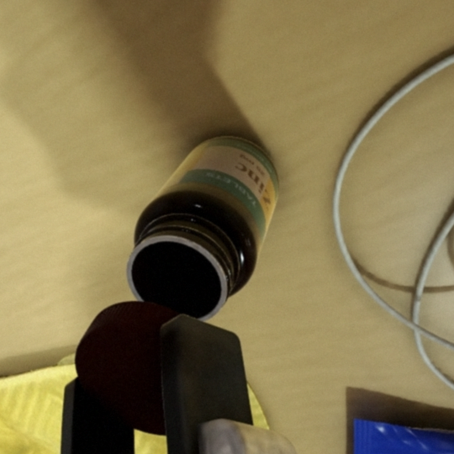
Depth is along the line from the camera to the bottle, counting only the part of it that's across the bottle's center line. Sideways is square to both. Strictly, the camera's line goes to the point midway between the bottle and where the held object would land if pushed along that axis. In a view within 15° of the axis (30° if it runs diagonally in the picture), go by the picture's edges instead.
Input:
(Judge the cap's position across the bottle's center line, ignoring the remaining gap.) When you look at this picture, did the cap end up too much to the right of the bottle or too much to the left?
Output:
right

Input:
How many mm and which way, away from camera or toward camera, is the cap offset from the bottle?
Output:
4.3 mm away from the camera.
